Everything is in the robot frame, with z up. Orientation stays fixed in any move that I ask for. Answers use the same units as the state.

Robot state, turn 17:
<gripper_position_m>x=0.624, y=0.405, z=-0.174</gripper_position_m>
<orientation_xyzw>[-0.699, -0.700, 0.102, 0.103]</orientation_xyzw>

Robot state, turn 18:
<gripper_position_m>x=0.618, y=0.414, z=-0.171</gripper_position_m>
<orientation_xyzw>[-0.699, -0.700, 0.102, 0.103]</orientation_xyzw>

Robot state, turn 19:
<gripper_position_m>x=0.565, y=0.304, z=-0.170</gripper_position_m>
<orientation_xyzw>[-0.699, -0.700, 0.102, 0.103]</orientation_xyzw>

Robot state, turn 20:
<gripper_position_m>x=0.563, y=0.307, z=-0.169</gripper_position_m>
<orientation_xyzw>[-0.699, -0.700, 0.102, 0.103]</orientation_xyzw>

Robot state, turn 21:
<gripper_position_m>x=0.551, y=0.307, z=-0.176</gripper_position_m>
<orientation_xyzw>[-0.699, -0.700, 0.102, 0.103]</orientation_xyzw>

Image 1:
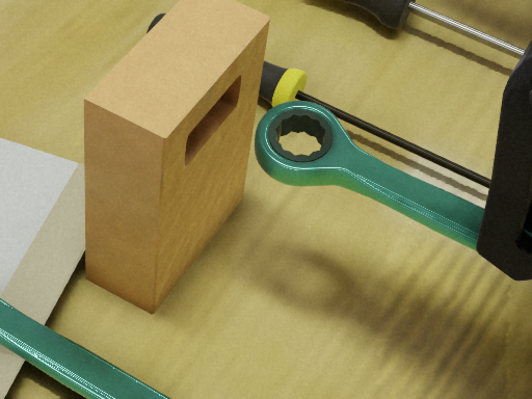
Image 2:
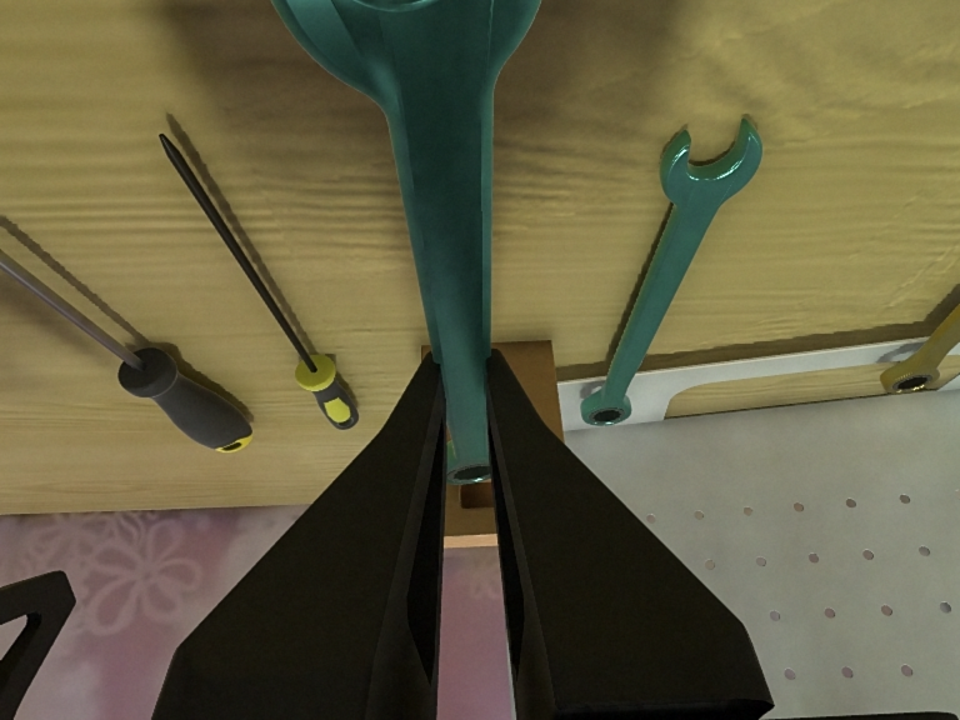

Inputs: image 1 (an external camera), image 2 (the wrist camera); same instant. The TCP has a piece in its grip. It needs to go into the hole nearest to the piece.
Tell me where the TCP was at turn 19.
x=0.565, y=0.304, z=-0.170

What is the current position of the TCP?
x=0.551, y=0.307, z=-0.176
